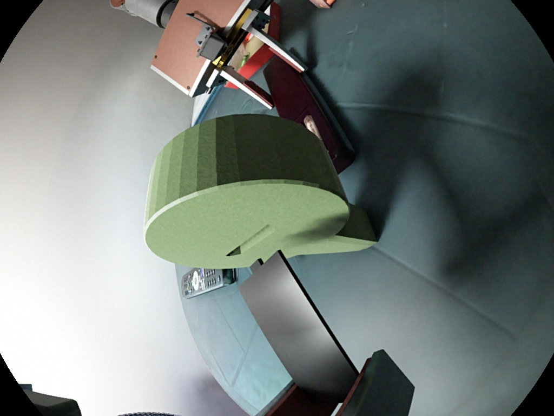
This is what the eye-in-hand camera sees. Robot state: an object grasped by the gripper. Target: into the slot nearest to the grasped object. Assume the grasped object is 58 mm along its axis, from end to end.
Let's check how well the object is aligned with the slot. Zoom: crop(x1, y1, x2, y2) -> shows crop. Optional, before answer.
crop(120, 146, 390, 416)
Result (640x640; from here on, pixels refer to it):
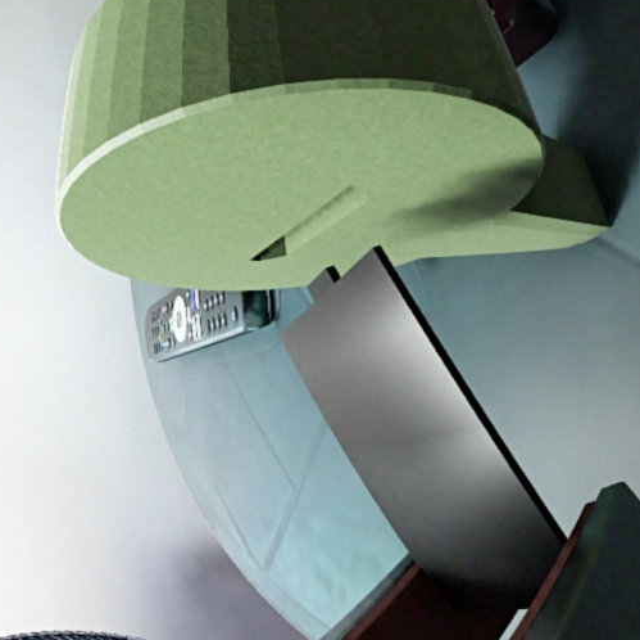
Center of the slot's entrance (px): [307, 230]
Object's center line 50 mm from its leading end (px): [499, 564]
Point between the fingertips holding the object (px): [548, 562]
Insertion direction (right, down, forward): [-0.19, -0.87, 0.46]
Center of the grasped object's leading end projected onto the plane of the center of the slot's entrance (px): [312, 229]
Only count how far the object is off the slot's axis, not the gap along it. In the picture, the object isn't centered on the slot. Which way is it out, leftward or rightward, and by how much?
Rightward, 1 mm
